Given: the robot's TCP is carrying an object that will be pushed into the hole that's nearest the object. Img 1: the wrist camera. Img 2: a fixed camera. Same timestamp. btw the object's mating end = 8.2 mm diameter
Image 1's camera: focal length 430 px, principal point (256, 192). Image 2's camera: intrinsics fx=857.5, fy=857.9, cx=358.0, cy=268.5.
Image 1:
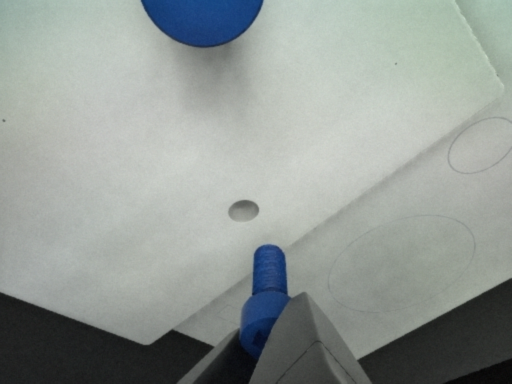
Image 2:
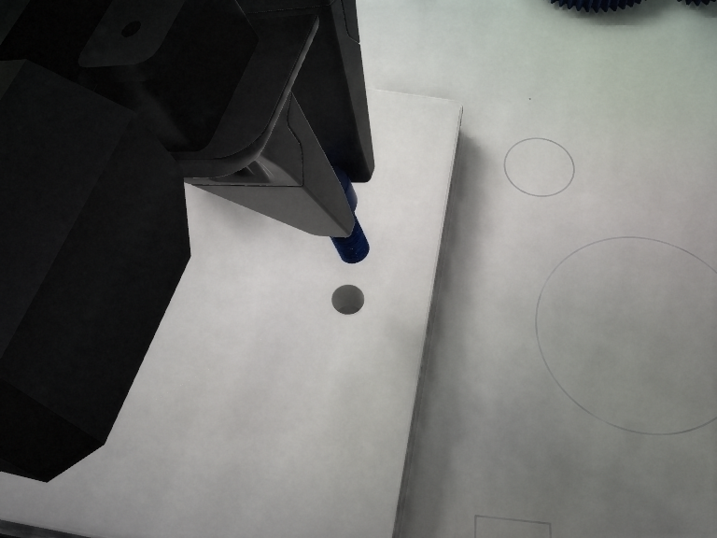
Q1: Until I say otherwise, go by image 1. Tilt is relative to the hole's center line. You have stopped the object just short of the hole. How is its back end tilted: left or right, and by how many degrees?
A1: Left, 6°

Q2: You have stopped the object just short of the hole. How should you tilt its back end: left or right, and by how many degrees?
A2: Right, 6°

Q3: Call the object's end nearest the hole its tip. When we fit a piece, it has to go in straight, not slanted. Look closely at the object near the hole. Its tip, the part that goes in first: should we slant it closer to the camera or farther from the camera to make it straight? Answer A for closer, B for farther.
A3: A

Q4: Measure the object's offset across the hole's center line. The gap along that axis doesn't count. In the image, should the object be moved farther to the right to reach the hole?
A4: No

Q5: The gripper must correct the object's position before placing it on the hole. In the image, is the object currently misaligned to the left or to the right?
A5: To the right

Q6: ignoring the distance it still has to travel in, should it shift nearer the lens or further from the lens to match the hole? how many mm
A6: further from the lens, 1.8 mm
